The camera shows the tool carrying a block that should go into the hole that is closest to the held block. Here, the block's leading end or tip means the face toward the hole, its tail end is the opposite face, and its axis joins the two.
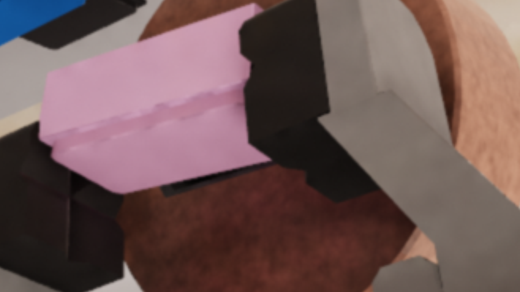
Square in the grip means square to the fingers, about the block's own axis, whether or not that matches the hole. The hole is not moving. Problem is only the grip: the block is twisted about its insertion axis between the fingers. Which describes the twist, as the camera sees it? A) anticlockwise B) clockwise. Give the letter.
B
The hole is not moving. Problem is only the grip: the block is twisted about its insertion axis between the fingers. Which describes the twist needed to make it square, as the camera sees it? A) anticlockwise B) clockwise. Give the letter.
A
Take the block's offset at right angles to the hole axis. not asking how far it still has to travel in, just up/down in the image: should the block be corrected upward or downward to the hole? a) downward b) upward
b
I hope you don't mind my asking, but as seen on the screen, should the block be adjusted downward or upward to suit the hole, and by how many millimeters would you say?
Upward, 4.0 mm
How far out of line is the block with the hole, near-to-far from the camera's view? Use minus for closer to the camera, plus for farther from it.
-3.0 mm
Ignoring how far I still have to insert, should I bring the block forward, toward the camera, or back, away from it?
I should bring it back.
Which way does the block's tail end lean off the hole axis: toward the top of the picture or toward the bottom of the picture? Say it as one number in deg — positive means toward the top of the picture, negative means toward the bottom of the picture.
9.8
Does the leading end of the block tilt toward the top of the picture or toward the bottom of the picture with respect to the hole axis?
Down
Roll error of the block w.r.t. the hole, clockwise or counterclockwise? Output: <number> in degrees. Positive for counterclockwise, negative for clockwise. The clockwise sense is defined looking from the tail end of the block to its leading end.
-2.1
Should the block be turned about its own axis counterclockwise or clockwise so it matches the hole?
Counterclockwise
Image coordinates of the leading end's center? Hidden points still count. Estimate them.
(217, 137)
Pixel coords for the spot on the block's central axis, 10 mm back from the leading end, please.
(168, 104)
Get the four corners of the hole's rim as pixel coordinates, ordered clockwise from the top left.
(164, 109), (355, 37), (366, 131), (166, 192)
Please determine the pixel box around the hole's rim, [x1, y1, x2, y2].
[164, 37, 366, 192]
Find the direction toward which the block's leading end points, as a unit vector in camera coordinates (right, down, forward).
[0.60, 0.42, 0.69]
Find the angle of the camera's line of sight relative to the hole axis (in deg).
41.2°
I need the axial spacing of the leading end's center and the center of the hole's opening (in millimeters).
9.2 mm
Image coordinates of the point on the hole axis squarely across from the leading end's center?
(212, 102)
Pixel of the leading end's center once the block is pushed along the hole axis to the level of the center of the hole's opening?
(260, 153)
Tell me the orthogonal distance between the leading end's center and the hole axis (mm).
5.0 mm
